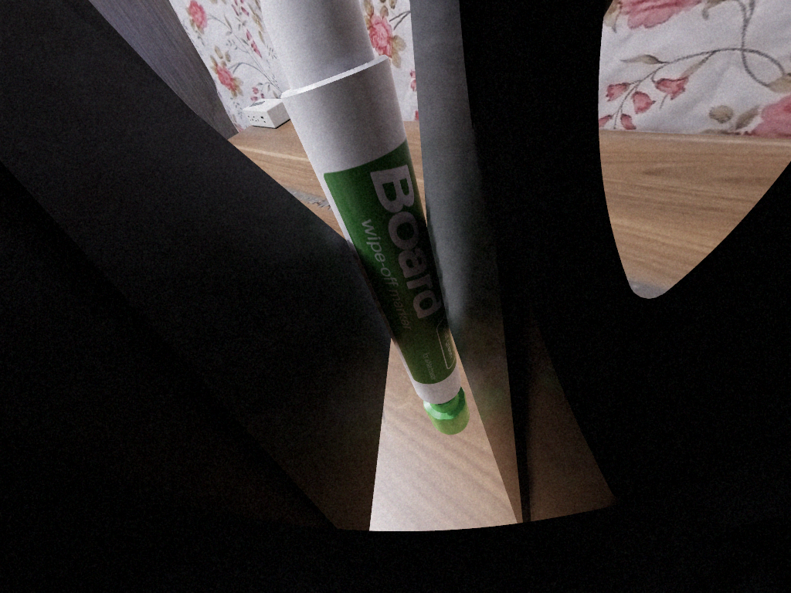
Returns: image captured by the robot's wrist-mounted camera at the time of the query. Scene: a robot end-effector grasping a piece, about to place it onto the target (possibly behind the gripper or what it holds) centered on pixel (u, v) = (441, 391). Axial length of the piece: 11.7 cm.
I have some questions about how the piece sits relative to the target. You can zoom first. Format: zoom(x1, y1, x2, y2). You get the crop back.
zoom(380, 330, 490, 440)
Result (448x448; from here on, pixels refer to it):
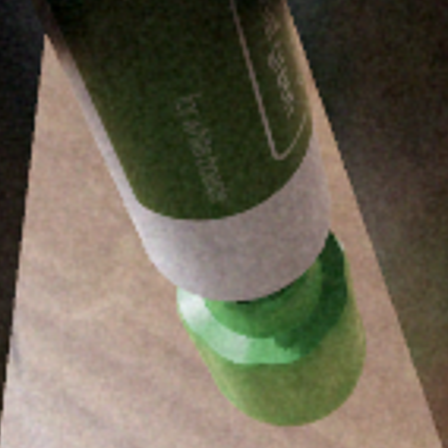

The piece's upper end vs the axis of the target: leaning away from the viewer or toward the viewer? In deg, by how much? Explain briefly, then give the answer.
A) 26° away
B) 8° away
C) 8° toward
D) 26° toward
If it were straight, the piece would be seen about 23° from end-on
It's seen about 31° from end-on
Its upper end leans 31 - 23 = 8° away from the viewer, so its bottom points toward the viewer
Answer: B

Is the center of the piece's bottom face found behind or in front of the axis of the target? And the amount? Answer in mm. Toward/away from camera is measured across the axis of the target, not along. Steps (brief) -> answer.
Bottom at (235, 213), target at (251, 252)
Gap along the axis ≈ 4.6 mm
Pushed straight on, it lands at (242, 232)
Its miss has a component of 22.1 px away from the viewer
Scale that way ≈ 10.69 px/mm
Offset = 22.1 / 10.69 = 2.1 mm
Answer: 2.1 mm behind

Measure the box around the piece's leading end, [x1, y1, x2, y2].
[141, 131, 332, 304]

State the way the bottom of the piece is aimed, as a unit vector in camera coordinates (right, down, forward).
[0.27, 0.71, 0.65]

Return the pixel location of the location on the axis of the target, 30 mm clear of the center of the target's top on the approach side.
(196, 104)
